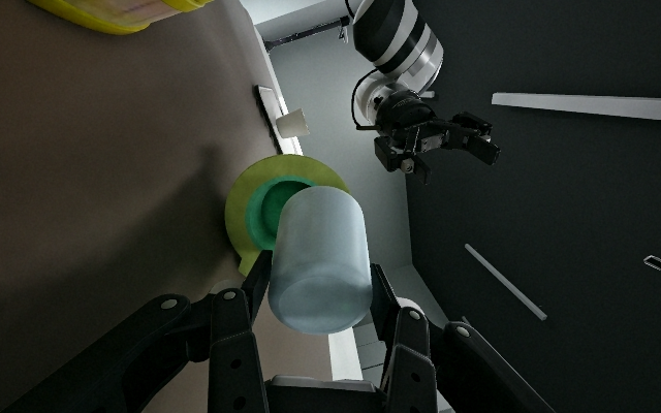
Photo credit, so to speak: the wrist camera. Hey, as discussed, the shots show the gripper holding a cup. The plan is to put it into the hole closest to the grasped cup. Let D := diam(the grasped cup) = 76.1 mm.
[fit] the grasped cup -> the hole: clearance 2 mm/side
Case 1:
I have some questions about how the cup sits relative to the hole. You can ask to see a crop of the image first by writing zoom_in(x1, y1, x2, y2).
zoom_in(230, 100, 470, 340)
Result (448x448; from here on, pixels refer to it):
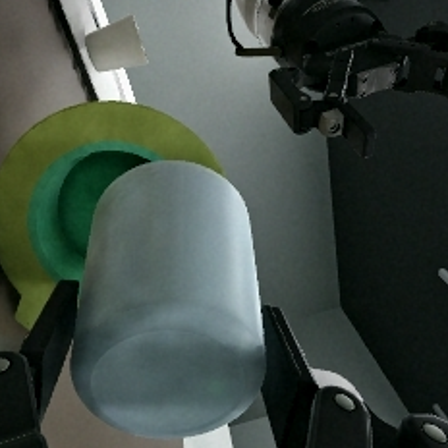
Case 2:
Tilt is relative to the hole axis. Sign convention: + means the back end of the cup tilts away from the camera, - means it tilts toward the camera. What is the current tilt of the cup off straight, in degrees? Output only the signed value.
+14
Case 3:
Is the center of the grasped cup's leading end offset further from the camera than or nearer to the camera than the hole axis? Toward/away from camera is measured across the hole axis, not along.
Nearer
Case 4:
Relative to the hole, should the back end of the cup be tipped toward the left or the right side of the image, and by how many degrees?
Toward the left side, 5 degrees
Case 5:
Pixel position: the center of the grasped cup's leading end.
[171, 233]
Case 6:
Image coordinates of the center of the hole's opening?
[113, 227]
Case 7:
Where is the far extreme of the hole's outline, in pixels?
[93, 294]
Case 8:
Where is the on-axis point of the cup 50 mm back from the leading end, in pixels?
[170, 305]
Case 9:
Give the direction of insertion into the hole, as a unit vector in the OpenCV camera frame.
[-0.03, -0.20, 0.98]
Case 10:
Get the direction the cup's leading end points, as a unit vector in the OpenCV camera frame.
[-0.03, -0.44, 0.90]
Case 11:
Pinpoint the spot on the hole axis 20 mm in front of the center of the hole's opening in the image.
[106, 238]
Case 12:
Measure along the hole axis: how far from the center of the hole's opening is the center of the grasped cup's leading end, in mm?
Can't tell exactly at this size: about 5 to 26 mm. A closer look would help.
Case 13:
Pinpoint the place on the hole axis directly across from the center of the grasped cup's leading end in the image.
[108, 235]
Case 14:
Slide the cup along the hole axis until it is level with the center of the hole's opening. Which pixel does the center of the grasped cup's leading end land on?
[171, 224]
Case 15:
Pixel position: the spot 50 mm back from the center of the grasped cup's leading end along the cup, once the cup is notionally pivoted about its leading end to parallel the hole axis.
[169, 275]
